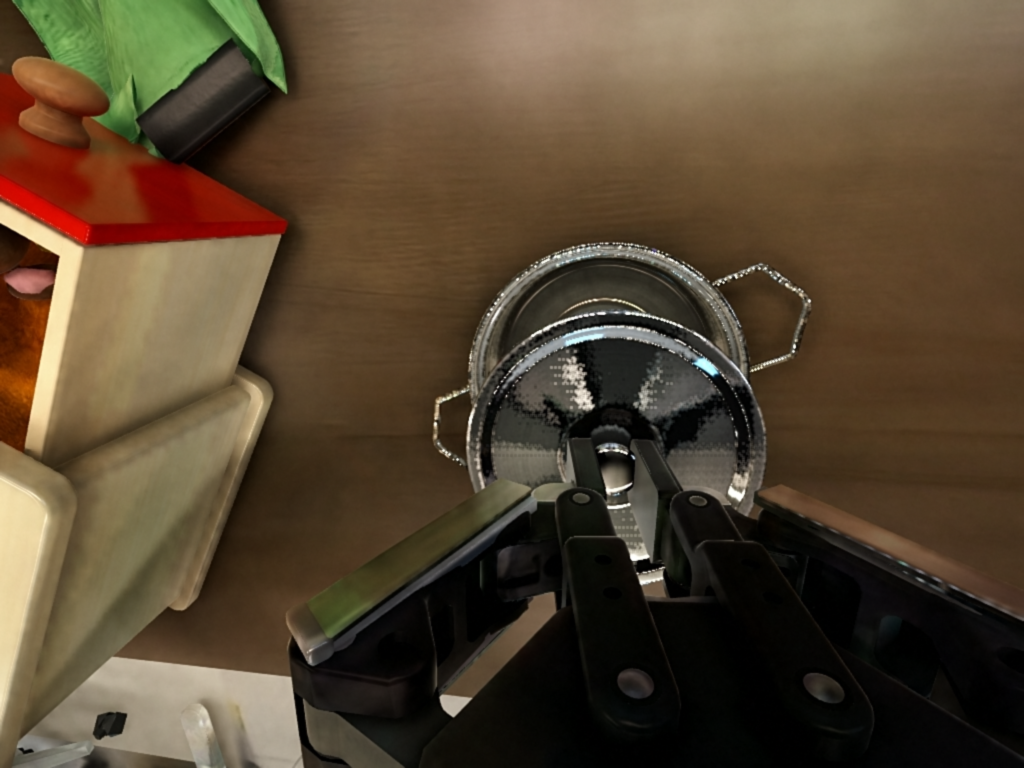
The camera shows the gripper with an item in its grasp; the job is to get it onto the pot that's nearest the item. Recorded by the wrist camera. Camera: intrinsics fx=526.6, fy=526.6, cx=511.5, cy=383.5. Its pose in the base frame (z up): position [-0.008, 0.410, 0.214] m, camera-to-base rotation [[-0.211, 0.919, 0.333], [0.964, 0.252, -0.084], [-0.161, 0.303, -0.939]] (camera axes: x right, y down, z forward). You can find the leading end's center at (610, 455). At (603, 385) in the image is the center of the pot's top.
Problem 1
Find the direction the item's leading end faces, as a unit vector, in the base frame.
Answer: [0.05, -0.01, -1.00]
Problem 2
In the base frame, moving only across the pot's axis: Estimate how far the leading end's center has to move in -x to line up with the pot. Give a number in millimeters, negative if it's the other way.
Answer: 17
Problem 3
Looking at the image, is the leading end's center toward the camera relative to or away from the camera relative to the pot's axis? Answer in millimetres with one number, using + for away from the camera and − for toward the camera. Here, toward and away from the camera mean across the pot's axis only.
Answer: 19
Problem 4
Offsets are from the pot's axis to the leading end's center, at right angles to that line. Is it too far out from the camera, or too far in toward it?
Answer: Too far out from the camera, 19 mm.
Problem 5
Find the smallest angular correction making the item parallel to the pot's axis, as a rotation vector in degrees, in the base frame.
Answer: [1, 3, 0]
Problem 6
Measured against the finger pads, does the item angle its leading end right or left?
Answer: Right
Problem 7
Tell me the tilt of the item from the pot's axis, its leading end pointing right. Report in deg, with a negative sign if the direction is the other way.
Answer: -1
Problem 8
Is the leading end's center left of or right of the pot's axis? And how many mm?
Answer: Right, 2 mm
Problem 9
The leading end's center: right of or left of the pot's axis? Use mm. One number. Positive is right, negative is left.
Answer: 2
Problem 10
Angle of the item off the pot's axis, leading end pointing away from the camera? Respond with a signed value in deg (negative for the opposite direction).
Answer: 2
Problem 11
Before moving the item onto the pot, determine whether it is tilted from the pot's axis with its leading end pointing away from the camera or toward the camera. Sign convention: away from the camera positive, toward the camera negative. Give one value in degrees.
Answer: 2
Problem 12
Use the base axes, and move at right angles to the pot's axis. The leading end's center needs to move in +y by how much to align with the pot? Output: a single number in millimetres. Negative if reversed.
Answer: -7
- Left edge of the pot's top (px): (467, 387)
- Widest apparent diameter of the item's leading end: 298 px
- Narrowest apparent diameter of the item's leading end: 272 px
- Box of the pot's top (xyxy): [468, 242, 751, 508]
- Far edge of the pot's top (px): (605, 508)
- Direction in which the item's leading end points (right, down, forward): [0.14, -0.26, 0.95]
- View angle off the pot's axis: 18 deg
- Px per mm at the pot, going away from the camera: 2.6
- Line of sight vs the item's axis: 23 deg
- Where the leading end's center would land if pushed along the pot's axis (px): (609, 433)
